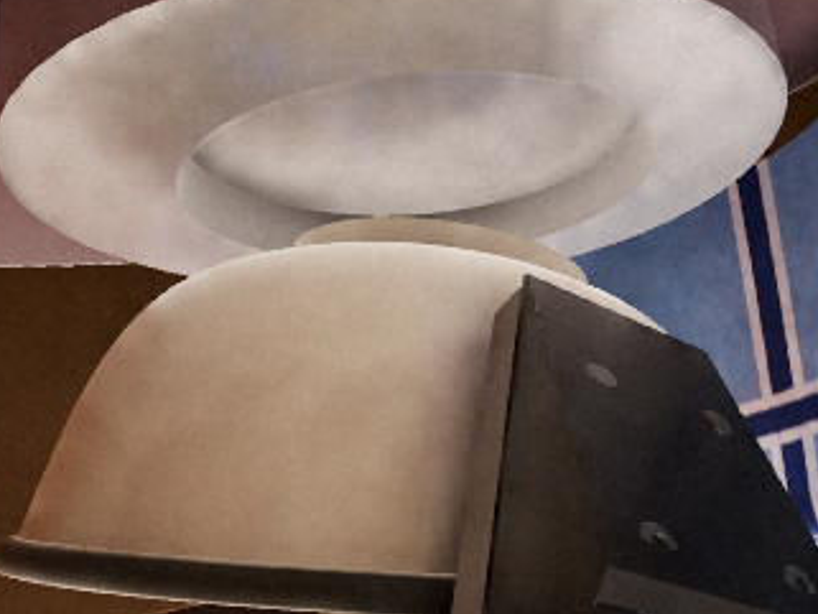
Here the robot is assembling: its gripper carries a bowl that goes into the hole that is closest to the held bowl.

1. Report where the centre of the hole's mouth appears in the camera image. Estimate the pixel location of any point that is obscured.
(433, 190)

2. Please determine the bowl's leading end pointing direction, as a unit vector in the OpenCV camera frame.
[0.06, -0.94, 0.34]

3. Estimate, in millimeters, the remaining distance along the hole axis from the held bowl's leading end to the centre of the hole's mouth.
15.4 mm

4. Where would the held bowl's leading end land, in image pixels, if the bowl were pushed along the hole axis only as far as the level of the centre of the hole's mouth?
(434, 194)

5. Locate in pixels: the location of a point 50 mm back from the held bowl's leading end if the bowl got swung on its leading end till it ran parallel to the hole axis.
(479, 571)

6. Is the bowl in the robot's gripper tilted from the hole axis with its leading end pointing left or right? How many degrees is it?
right, 13.3 degrees

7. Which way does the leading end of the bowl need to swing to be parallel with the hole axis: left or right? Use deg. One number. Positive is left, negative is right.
13.3

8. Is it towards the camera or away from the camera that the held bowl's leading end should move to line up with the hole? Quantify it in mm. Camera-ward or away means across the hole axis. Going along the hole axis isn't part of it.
towards, 1.8 mm

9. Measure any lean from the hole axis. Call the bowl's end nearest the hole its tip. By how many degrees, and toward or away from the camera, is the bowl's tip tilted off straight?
2.7 degrees, away from the camera.
